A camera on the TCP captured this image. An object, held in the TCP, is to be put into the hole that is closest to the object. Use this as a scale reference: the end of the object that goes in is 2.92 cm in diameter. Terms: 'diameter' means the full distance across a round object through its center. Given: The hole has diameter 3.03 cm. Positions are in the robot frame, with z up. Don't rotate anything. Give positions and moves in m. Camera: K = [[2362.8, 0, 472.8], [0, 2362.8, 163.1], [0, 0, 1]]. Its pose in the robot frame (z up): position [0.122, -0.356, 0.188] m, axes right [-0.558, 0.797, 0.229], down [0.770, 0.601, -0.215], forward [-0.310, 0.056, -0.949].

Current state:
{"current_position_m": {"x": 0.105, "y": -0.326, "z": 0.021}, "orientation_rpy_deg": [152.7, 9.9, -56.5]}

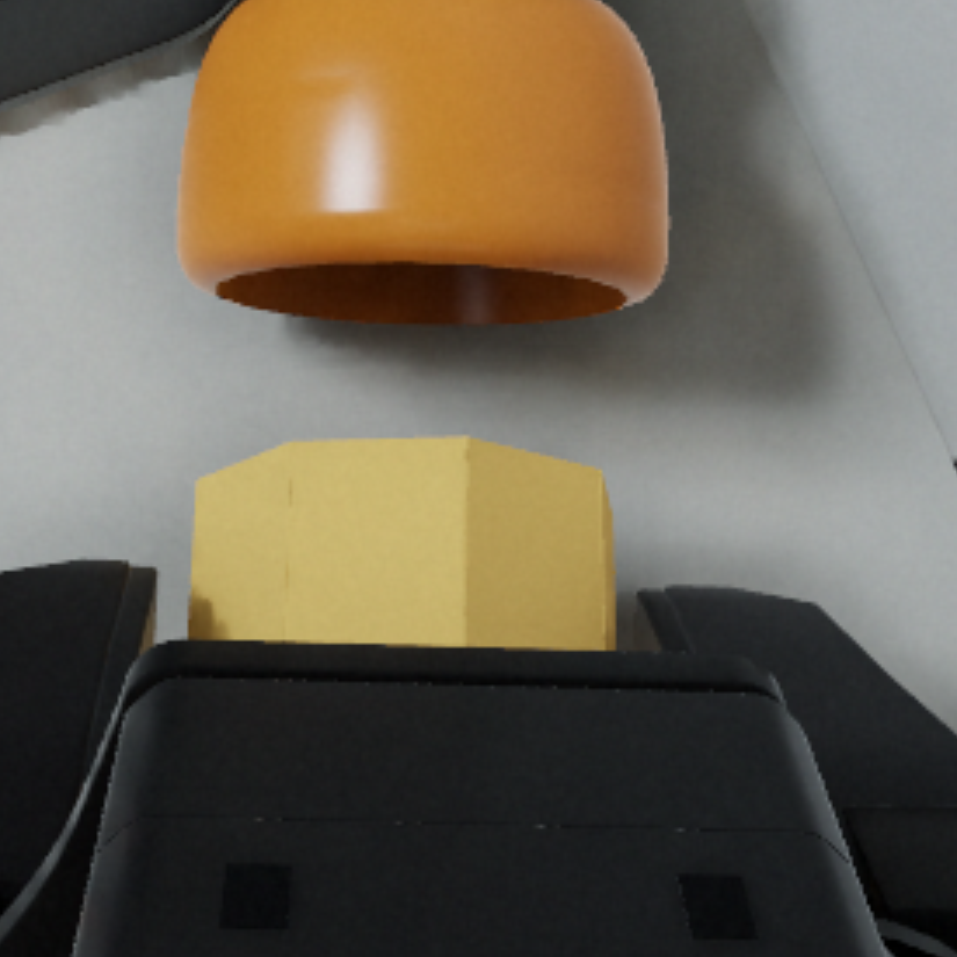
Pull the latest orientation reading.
[152.7, 9.9, -56.5]
